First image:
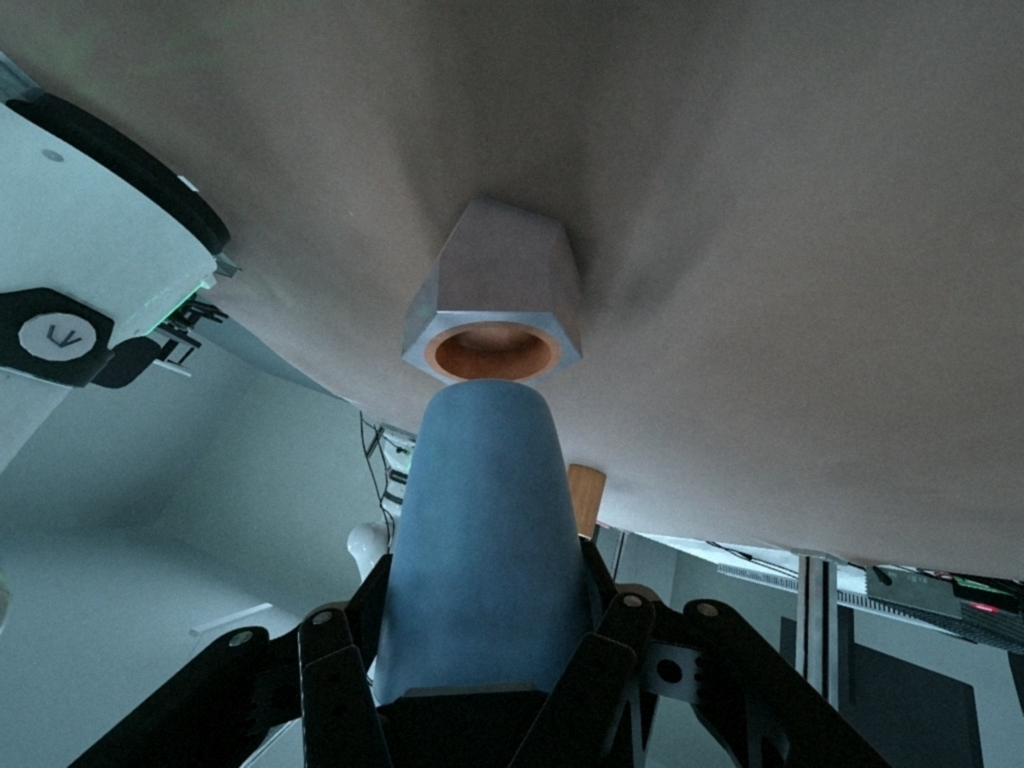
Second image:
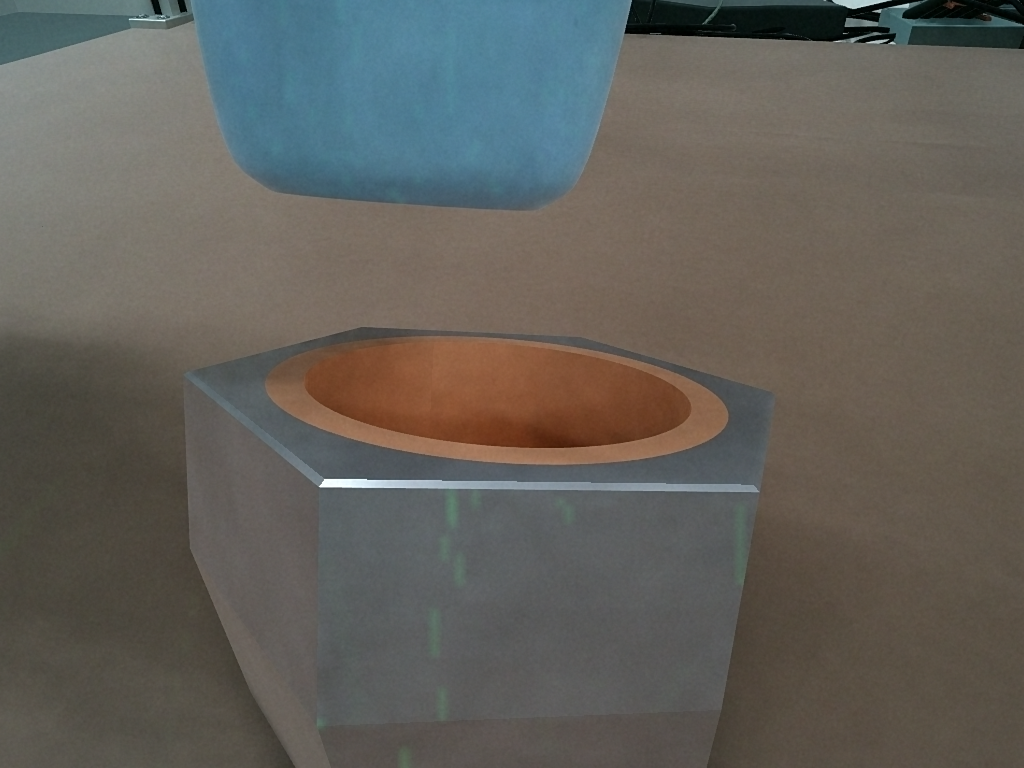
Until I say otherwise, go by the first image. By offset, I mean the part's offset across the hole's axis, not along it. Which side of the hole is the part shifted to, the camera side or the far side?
The camera side, 17.4 mm.

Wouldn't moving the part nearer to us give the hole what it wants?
No

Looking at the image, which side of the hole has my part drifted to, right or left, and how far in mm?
Left, 3.3 mm
